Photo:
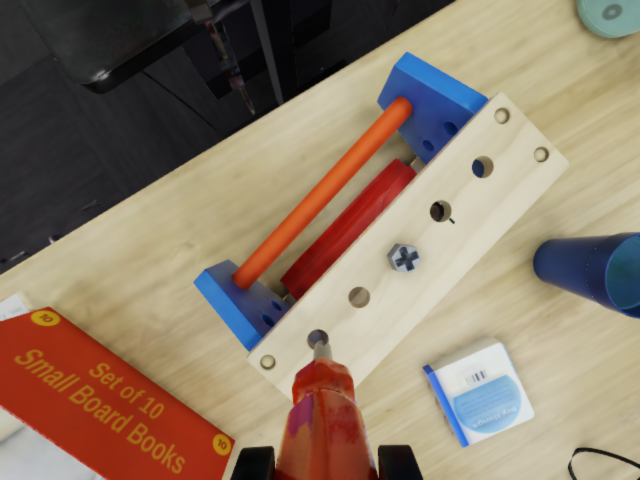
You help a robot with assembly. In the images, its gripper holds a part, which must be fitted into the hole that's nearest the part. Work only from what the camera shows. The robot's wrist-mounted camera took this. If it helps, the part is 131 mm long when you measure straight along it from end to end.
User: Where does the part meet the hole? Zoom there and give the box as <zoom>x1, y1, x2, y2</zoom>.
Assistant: <zoom>280, 290, 380, 390</zoom>
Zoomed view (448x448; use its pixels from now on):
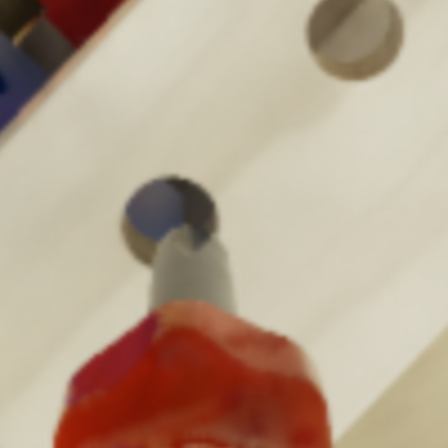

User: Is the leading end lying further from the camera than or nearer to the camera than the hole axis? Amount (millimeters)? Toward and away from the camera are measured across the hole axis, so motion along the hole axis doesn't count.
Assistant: Nearer, 5.9 mm

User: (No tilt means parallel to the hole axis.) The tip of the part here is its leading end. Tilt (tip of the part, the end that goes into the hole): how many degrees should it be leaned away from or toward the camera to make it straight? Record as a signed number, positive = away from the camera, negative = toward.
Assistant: -7°

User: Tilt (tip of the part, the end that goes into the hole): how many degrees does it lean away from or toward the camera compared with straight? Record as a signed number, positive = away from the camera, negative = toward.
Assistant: 7°
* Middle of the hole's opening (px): [170, 224]
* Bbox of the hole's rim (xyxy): [122, 177, 218, 270]
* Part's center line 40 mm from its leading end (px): [194, 374]
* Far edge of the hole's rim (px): [173, 271]
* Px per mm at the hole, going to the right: 6.6
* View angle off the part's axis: 19°
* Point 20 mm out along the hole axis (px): [173, 291]
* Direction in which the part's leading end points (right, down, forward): [0.00, 0.06, 1.00]
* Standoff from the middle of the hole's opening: 17.6 mm
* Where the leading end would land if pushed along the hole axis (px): [186, 184]
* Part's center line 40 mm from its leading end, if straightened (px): [205, 423]
